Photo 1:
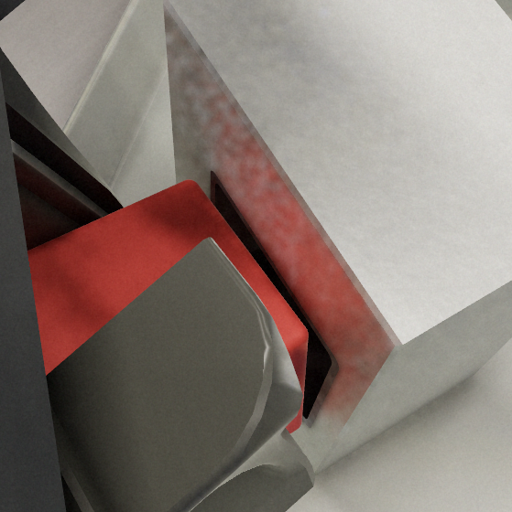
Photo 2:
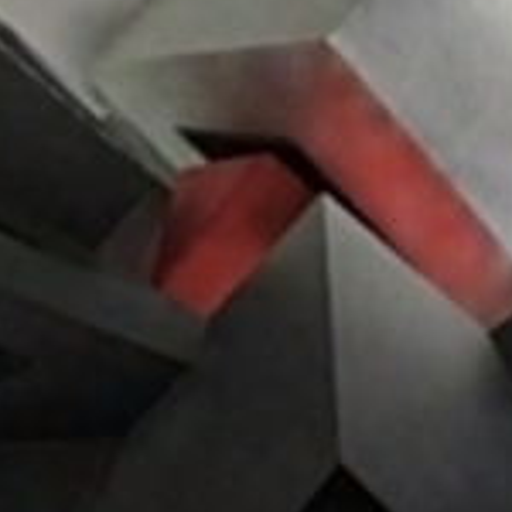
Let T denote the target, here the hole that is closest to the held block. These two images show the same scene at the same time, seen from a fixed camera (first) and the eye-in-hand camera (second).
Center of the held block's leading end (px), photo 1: x=252, y=307

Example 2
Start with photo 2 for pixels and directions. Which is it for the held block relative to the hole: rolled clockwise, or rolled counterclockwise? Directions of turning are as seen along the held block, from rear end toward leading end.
Counterclockwise
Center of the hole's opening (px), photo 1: x=264, y=310

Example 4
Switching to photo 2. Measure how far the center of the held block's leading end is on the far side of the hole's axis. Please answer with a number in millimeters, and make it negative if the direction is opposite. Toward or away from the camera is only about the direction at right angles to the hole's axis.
-3.7

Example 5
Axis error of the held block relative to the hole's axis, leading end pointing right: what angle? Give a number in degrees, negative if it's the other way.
-1.3
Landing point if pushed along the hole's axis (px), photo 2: x=322, y=224
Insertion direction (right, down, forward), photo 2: [0.62, -0.71, 0.33]
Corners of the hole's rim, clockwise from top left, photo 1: x=215, y=179, x=333, y=360, x=306, y=421, x=214, y=274
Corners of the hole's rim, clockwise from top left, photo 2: x=181, y=133, x=294, y=146, x=457, y=319, x=321, y=275
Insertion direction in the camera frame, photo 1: [0.81, -0.44, 0.39]
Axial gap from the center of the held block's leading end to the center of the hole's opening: 2.6 mm
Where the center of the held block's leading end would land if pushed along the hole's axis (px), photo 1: x=265, y=301
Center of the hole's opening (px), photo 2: x=310, y=222
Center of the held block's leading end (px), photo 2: x=312, y=237
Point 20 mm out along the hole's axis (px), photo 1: x=164, y=364
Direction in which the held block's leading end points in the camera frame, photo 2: [0.60, -0.72, 0.34]

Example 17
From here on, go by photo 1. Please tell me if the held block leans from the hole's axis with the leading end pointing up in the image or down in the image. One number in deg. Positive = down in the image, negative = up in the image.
-0.8
